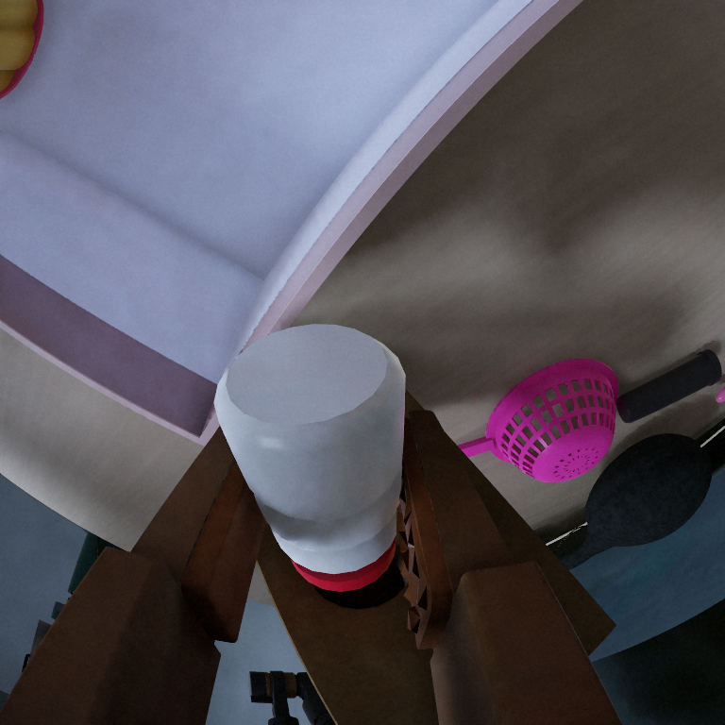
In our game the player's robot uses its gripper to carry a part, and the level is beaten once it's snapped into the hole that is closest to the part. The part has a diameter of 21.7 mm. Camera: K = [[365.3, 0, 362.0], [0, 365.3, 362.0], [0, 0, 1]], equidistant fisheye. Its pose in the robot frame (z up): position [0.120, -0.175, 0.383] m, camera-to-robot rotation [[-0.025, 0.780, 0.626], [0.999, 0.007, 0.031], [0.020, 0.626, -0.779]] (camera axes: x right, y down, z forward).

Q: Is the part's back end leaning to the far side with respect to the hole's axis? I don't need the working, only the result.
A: Yes
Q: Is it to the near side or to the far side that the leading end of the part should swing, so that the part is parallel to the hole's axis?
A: Far side
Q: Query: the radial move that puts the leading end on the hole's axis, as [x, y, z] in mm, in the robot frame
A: [-0.1, 3.1, -1.1]
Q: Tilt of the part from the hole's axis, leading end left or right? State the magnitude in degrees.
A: Right, 3°
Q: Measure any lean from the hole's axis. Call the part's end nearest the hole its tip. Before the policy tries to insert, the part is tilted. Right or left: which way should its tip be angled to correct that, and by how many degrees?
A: Left, 3 degrees
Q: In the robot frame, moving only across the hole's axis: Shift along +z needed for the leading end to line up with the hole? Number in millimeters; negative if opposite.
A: -1.1
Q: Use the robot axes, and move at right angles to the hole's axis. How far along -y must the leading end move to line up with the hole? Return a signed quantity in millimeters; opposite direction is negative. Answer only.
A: -3.1
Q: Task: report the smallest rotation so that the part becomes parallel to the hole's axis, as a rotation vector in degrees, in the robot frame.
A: [0, 2, -3]
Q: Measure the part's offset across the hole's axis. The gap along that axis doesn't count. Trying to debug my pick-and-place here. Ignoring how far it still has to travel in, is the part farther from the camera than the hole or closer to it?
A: Closer
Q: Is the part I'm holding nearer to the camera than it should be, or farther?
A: It's nearer than it should be.
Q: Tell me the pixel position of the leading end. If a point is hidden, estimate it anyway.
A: (342, 544)
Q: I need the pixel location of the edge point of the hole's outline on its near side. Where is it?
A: (363, 609)
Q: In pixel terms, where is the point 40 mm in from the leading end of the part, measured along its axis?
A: (310, 393)
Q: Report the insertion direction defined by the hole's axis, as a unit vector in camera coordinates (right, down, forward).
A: [0.00, 0.78, 0.63]
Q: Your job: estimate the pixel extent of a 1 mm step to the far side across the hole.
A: 4.0
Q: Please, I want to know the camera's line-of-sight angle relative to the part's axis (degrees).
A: 26°
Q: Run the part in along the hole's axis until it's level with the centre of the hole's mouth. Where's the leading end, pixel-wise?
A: (345, 562)
